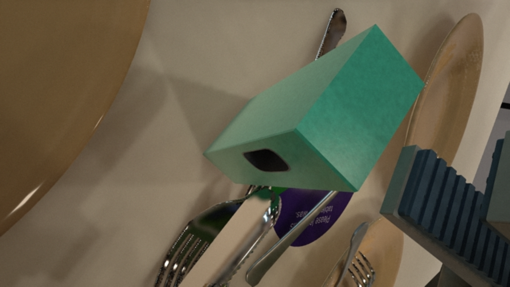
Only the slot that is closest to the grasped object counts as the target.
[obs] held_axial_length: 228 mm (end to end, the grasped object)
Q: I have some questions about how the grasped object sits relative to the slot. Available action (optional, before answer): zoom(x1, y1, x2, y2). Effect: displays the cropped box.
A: zoom(170, 87, 370, 287)
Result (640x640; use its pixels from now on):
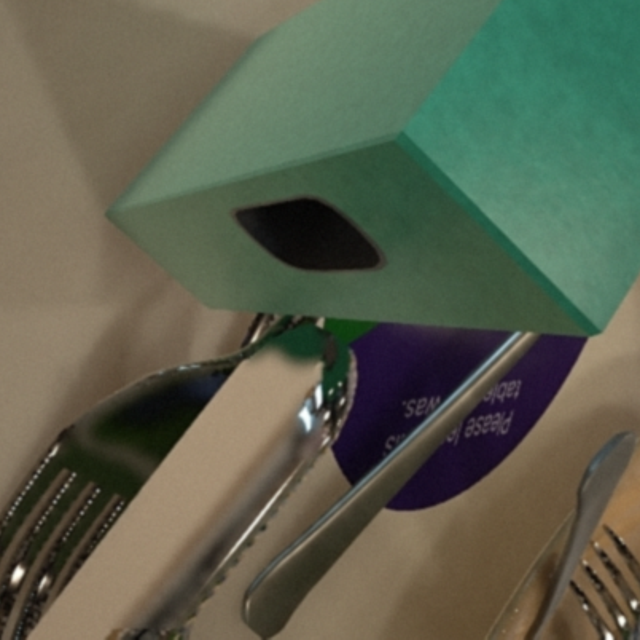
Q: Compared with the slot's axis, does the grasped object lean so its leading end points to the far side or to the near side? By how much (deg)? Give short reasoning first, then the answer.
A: If it were straight, the grasped object would be seen about 76° from end-on
It's seen about 85° from end-on
Its back end leans 85 - 76 = 9° to the far side, so its leading end points to the near side
Answer: Near side, 9°
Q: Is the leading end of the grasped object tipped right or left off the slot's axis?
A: Right
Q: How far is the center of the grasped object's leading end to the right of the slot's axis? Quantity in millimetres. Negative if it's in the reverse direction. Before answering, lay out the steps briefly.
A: Leading end at [333, 338], slot at [303, 237]
Gap along the axis ≈ 5.9 mm
Pushed straight in, it lands at [370, 287]
Its miss has a component of 83.6 px right
Scale that way ≈ 10.73 px/mm
Offset = 83.6 / 10.73 = 7.8 mm
Answer: 7.8
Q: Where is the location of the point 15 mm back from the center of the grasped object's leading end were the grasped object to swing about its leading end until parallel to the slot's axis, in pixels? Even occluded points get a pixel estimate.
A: [234, 474]
